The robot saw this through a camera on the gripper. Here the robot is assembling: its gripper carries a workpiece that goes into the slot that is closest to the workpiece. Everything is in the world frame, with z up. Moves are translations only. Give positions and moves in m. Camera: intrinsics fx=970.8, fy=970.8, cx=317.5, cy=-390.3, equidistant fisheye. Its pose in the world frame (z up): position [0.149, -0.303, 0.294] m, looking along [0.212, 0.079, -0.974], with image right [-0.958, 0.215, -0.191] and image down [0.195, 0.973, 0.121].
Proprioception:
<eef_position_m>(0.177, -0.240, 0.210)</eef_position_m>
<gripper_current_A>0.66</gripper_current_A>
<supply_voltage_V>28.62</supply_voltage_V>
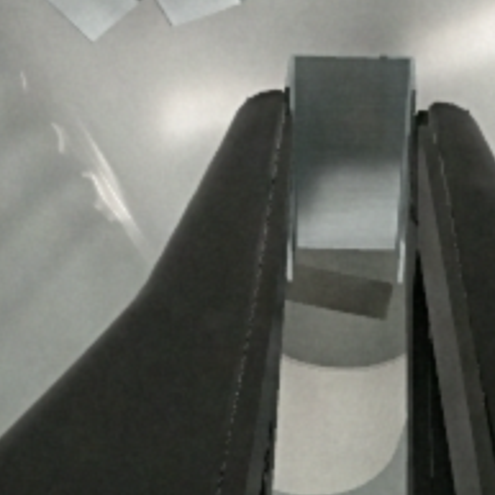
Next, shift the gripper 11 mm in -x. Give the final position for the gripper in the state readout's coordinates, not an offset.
(0.166, -0.240, 0.210)
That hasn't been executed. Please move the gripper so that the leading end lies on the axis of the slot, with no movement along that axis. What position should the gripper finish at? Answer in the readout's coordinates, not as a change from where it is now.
(0.178, -0.240, 0.208)
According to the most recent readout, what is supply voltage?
28.62 V
